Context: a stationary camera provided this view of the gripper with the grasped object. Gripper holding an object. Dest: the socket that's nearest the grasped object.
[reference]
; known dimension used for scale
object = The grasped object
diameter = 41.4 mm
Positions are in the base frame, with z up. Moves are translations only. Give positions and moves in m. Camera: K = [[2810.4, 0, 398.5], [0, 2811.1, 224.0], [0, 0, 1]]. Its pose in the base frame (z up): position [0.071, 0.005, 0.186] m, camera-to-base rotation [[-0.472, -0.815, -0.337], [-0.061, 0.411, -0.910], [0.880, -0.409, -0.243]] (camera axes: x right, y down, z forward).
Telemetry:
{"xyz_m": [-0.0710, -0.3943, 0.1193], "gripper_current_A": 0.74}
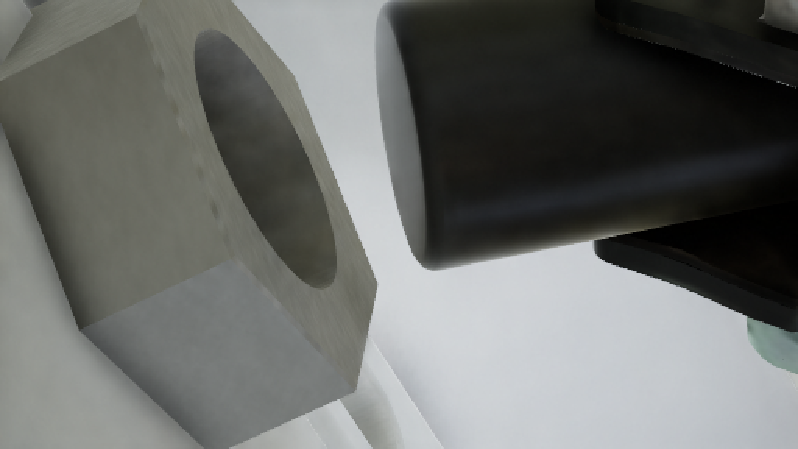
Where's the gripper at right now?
[-0.0710, -0.3943, 0.1193]
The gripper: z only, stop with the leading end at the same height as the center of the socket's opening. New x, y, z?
[-0.0710, -0.3943, 0.0982]
